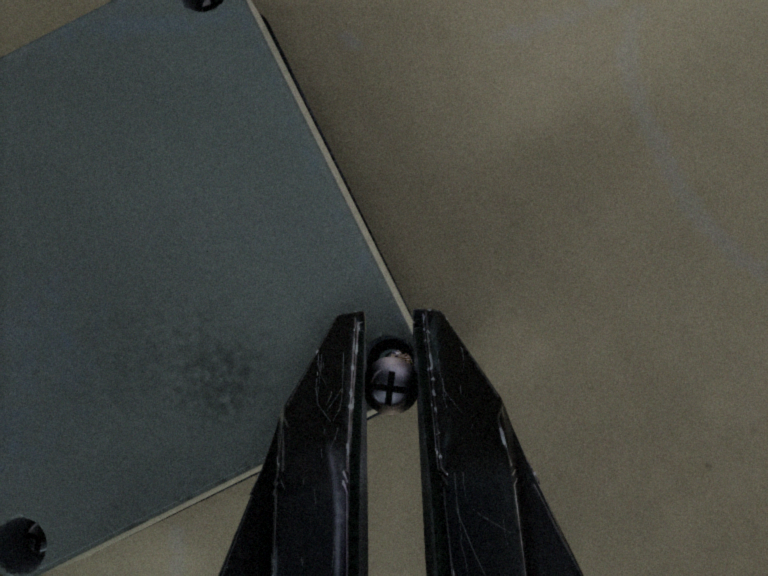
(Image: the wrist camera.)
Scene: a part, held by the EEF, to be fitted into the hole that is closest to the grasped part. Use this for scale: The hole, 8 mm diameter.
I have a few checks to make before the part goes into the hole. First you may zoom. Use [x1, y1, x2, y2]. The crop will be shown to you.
[330, 310, 450, 430]
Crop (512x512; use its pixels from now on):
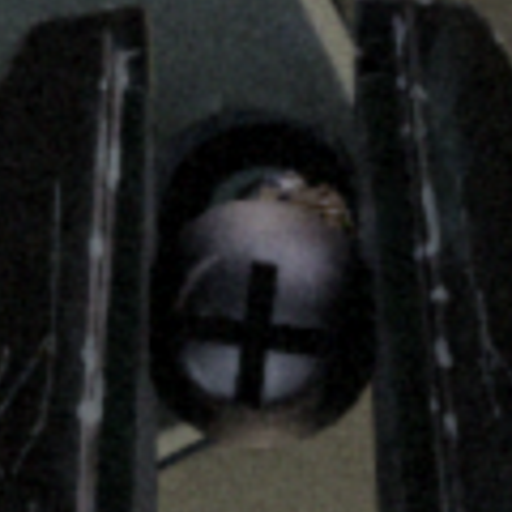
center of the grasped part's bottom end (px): x=294, y=228
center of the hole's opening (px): x=245, y=224
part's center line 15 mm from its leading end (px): x=272, y=289
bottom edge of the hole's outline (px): x=246, y=340
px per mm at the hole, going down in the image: 28.2
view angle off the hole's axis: 4.0°
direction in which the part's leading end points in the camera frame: [0.06, -0.04, 1.00]
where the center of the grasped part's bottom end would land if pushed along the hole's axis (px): x=295, y=228
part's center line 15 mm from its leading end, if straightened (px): x=267, y=222
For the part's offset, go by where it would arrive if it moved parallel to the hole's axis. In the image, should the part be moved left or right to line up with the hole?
Left
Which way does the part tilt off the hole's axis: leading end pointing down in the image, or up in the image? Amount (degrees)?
8.0° up
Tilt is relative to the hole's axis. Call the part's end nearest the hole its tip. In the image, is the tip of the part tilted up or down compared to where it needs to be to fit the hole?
up
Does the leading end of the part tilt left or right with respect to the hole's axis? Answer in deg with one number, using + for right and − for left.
-0.5
